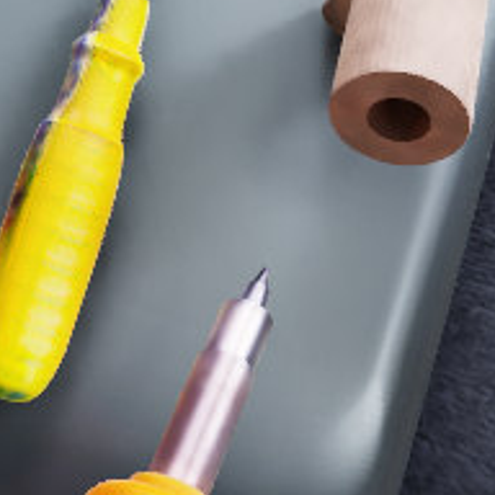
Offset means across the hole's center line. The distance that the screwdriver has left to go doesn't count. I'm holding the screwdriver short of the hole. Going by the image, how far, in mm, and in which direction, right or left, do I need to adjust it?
13.8 mm, right
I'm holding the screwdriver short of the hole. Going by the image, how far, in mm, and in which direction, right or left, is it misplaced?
13.8 mm, left
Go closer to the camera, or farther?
Closer.
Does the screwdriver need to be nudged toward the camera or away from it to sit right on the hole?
Toward it
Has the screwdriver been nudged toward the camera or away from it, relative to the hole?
Away from it
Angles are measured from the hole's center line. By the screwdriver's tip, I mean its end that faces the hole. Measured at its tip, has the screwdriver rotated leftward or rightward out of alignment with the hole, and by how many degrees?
Rightward, 7°
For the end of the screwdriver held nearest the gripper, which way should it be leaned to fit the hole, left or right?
right
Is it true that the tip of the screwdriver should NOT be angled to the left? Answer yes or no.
no
